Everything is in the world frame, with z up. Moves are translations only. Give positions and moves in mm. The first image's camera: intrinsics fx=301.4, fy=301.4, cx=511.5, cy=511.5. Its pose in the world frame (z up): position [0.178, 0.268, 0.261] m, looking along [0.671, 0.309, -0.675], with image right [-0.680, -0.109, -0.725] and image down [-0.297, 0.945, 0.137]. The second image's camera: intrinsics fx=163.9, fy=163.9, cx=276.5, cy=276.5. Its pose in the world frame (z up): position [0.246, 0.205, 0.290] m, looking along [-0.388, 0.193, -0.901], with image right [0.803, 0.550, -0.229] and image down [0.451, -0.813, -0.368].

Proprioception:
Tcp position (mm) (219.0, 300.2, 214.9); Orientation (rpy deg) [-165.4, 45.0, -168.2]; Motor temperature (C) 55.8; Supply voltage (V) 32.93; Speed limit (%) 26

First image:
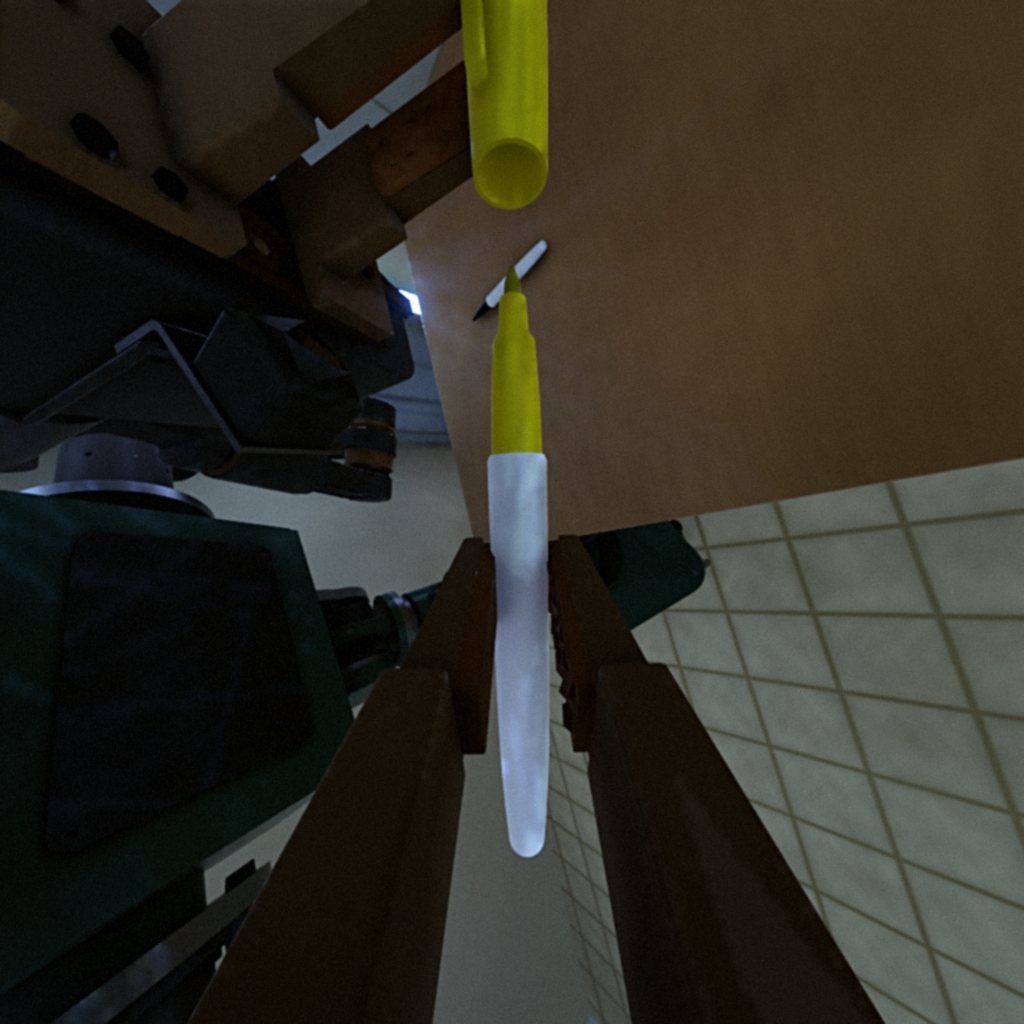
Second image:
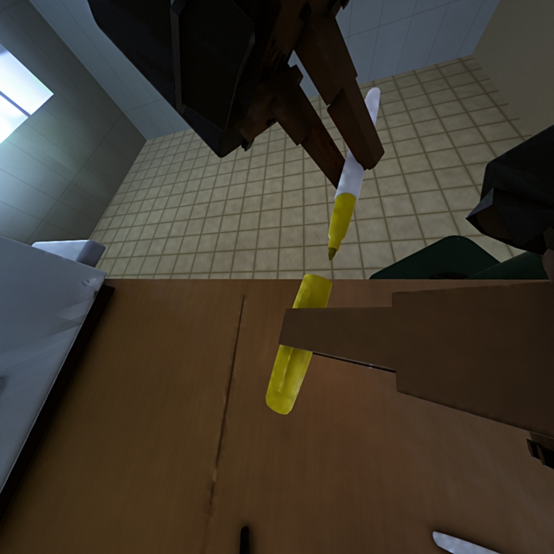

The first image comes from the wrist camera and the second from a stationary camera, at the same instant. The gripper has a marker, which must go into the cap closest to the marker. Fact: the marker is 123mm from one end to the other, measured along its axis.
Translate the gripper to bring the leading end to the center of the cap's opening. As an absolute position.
(219.4, 287.5, 216.8)
